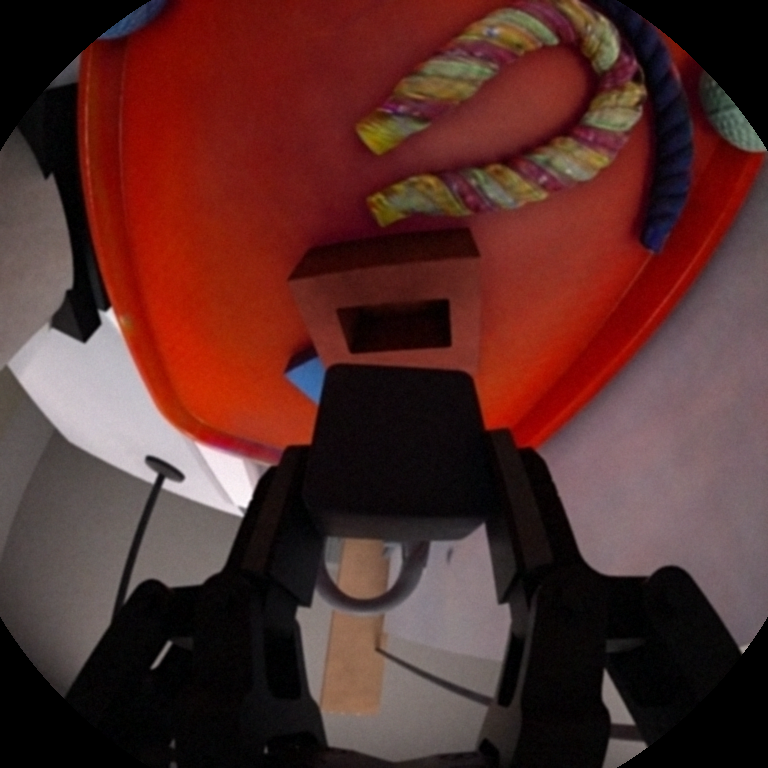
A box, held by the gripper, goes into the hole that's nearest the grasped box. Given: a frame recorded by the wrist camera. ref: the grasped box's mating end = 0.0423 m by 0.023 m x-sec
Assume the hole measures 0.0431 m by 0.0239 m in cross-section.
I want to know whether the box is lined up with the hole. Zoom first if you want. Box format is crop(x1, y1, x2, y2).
crop(240, 250, 600, 610)
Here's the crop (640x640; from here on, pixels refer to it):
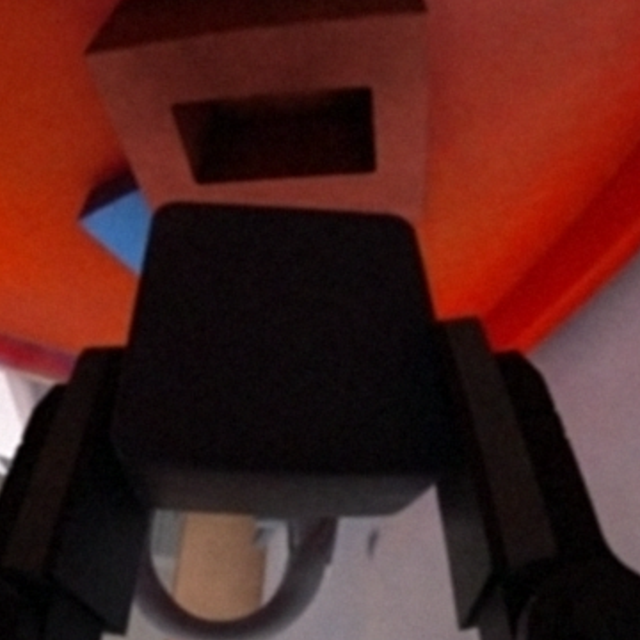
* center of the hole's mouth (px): [276, 138]
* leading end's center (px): [279, 250]
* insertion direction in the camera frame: [0.10, -0.74, 0.66]
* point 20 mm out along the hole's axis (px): [269, 202]
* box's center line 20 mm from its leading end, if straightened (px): [269, 350]
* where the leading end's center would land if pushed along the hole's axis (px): [290, 131]
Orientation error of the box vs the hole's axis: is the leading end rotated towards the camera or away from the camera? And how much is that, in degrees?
1° away
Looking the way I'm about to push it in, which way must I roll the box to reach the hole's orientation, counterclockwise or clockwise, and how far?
Counterclockwise, 15°.
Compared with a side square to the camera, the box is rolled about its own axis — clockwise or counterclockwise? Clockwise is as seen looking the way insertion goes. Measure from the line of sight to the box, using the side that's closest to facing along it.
clockwise
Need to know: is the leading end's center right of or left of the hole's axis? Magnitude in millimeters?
2.8 mm right
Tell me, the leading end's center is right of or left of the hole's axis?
right
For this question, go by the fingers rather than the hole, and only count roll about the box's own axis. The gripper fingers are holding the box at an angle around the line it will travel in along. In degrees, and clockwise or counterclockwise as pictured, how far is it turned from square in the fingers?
14 degrees, clockwise
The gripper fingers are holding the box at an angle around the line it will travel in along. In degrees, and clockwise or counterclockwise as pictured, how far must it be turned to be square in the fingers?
14 degrees, counterclockwise
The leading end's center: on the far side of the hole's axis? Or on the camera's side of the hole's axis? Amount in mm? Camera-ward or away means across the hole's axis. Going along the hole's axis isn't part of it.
2.3 mm to the camera's side
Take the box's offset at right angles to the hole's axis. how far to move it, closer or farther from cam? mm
farther, 2.3 mm
